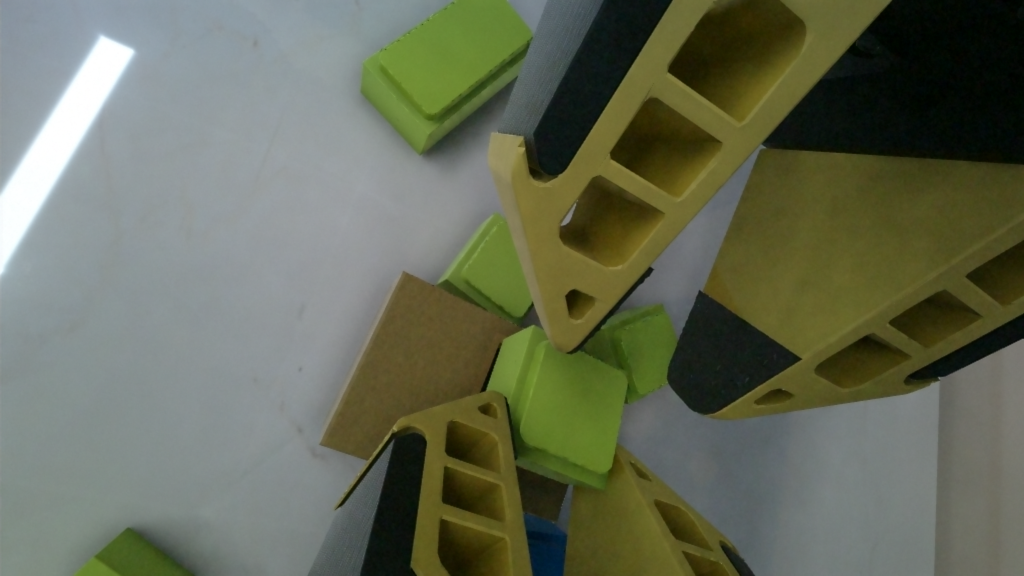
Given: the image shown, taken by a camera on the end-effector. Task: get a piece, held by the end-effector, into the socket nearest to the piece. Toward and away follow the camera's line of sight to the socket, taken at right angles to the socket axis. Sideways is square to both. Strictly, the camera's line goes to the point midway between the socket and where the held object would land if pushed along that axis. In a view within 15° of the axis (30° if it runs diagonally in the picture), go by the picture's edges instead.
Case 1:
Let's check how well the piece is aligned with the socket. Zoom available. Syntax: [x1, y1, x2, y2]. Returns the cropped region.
[380, 340, 610, 570]
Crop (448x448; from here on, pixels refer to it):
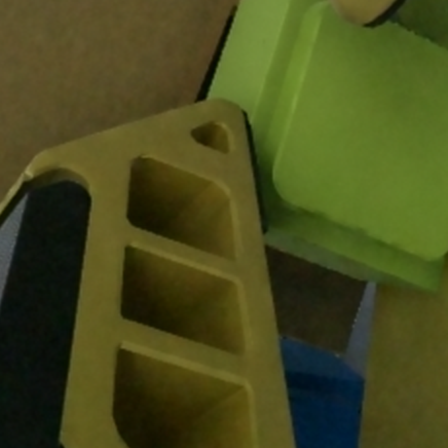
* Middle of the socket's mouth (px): (283, 137)
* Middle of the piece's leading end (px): (299, 135)
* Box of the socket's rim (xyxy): [153, 3, 396, 270]
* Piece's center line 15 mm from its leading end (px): (351, 129)
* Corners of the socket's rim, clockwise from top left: (233, 3), (396, 78), (333, 270), (153, 204)
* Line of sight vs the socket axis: 25°
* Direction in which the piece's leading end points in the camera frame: [-0.42, 0.30, 0.86]
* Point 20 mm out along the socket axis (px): (341, 157)
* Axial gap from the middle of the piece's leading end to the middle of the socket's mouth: 9 mm
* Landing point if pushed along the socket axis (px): (276, 128)
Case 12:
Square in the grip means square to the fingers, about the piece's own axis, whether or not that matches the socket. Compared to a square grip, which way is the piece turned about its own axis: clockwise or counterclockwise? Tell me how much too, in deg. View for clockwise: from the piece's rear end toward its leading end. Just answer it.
1° clockwise
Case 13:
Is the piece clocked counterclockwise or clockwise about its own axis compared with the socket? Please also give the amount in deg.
1° clockwise
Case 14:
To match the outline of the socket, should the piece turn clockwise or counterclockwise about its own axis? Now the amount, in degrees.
1° counterclockwise
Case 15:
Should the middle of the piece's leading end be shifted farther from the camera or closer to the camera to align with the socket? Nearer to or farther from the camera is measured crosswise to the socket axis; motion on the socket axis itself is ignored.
Farther
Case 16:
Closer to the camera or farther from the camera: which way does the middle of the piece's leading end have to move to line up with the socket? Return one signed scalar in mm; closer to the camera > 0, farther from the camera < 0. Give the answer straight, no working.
-2
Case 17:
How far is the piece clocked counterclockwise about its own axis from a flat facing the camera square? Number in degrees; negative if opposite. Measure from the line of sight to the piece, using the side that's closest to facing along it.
-27
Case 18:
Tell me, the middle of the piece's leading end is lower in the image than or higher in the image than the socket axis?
Higher
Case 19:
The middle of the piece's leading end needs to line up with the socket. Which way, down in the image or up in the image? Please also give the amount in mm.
1 mm down
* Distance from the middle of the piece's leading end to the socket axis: 2 mm
